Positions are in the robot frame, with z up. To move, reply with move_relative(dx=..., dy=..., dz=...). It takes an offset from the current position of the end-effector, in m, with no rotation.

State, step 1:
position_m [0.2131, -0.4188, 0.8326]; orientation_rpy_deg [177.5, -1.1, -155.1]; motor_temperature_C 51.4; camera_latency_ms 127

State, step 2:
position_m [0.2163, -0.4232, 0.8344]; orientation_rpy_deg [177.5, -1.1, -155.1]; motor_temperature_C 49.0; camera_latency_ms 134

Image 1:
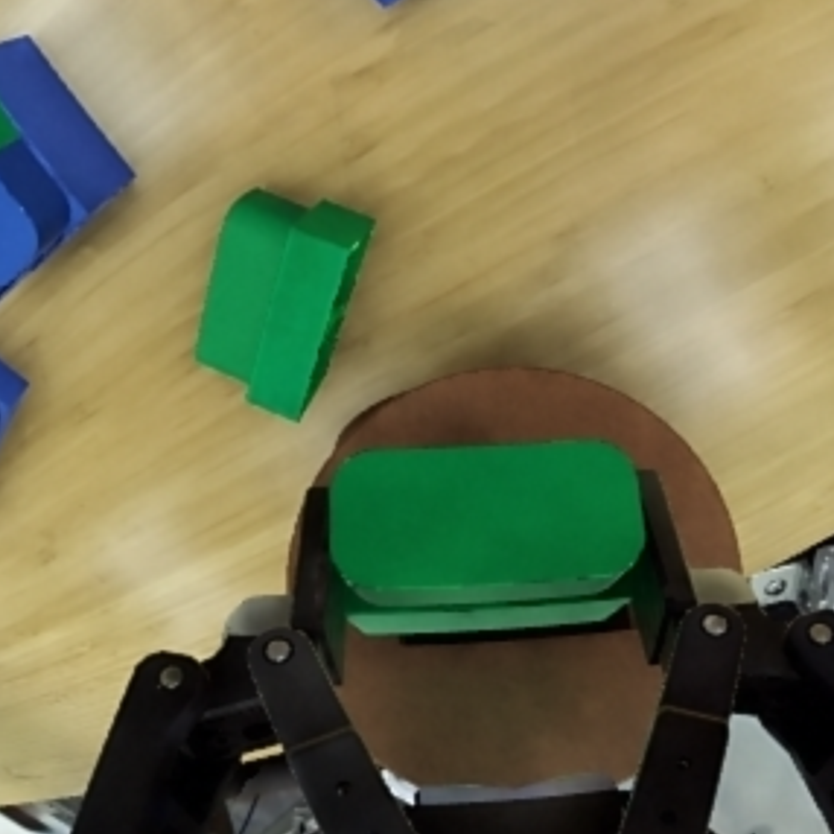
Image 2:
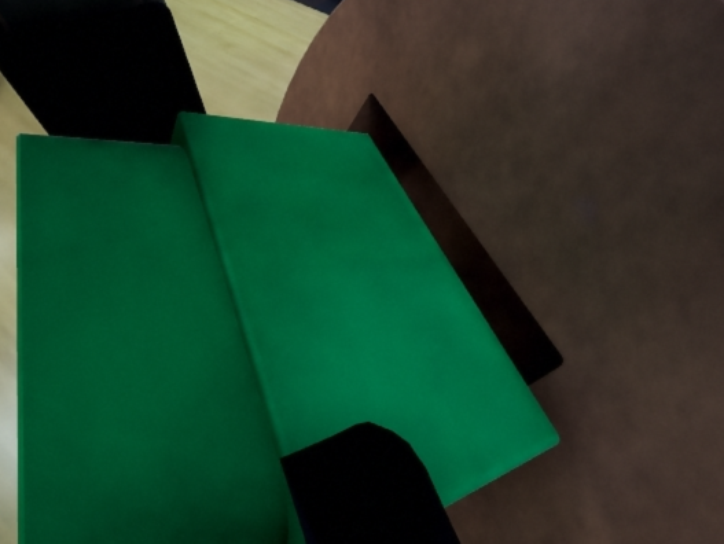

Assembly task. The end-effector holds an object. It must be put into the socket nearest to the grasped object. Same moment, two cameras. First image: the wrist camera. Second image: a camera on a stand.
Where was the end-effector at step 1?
[0.2131, -0.4188, 0.8326]
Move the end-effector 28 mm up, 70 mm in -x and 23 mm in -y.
move_relative(dx=-0.0700, dy=-0.0230, dz=0.0280)
